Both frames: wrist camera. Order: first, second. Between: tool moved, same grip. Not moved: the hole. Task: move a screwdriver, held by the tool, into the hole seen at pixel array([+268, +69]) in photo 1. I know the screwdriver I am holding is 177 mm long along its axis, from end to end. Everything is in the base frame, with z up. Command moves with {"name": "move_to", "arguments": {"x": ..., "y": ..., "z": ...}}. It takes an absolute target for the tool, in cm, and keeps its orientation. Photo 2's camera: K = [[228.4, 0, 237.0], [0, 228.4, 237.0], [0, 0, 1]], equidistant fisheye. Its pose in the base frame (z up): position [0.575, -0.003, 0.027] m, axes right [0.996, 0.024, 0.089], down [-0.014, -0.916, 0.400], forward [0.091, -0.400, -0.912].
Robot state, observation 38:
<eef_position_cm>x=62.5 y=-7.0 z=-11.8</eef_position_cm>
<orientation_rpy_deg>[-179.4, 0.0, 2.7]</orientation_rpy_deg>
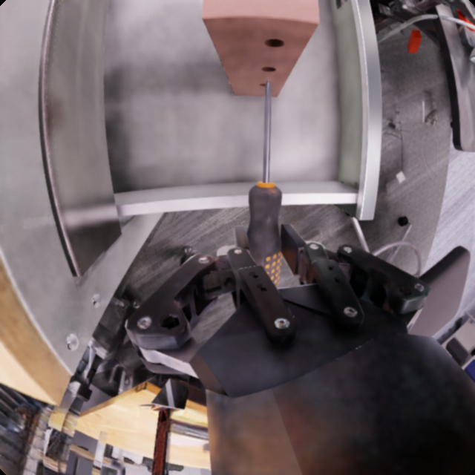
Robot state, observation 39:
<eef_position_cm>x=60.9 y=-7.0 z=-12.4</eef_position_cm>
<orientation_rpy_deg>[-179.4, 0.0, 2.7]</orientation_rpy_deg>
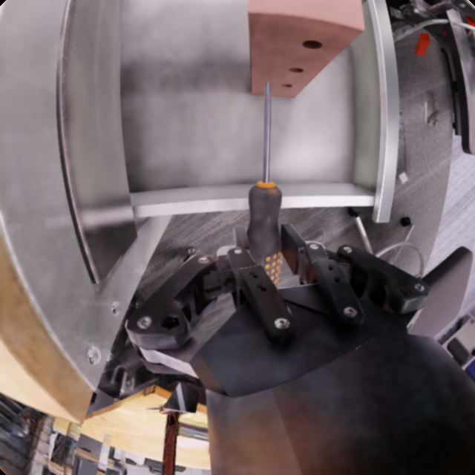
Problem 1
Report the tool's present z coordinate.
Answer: -12.4 cm
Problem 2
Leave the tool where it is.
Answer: {"name": "move_to", "arguments": {"x": 60.9, "y": -7.0, "z": -12.4}}
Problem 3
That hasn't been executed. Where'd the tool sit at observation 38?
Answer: x=62.5 y=-7.0 z=-11.8
